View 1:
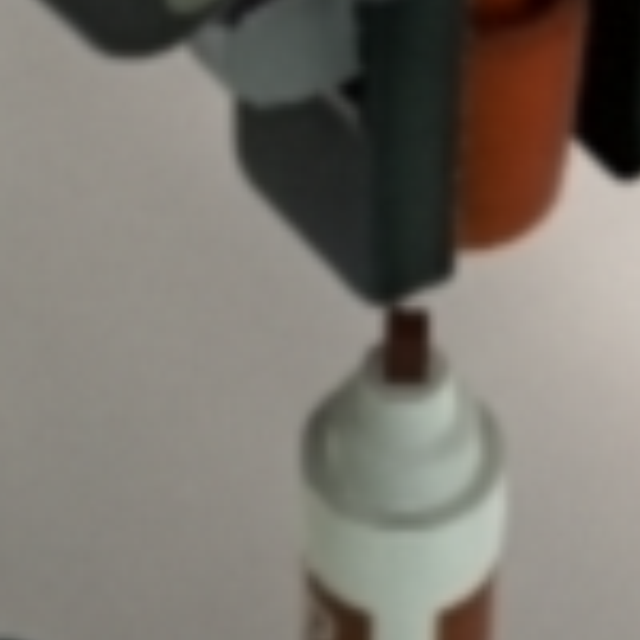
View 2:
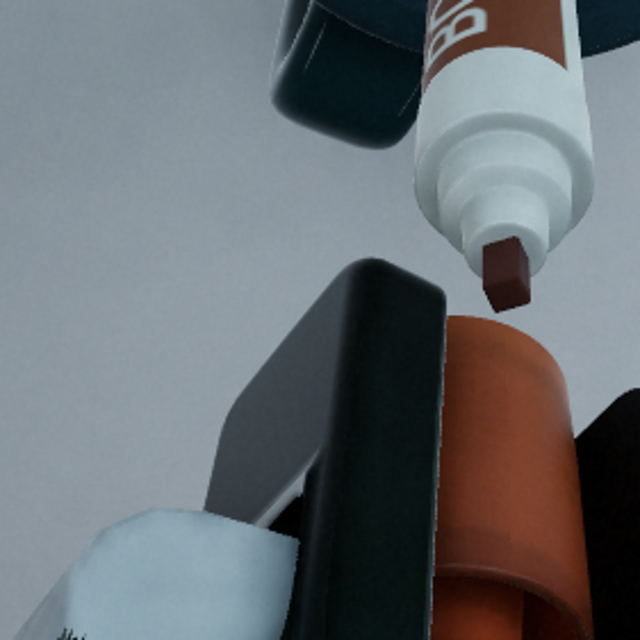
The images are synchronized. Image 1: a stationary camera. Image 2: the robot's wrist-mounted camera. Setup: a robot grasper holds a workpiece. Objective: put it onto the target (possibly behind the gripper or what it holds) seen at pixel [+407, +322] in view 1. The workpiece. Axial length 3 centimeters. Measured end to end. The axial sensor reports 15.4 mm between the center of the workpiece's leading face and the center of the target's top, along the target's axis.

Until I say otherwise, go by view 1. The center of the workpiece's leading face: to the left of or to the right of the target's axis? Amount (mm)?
right, 3.3 mm

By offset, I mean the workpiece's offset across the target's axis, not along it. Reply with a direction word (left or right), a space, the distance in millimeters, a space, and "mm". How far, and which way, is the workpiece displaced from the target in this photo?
right 3.3 mm

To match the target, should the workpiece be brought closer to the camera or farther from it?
Closer

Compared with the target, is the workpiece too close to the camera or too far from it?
Too far

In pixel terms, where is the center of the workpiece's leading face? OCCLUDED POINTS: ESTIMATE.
(453, 169)

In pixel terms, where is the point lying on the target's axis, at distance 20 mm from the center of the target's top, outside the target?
(412, 161)

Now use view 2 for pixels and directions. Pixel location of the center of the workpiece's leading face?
(455, 399)

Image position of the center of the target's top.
(506, 296)

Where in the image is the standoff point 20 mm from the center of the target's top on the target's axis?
(508, 458)

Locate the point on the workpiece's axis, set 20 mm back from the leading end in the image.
(450, 597)

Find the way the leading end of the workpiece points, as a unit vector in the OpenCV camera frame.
[-0.11, -0.57, 0.81]

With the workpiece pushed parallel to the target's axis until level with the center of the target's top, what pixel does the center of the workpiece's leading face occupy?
(458, 278)

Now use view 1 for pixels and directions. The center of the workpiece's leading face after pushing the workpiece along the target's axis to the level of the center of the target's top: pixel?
(448, 292)

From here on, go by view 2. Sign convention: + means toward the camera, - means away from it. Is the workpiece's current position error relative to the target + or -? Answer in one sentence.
The error is +.
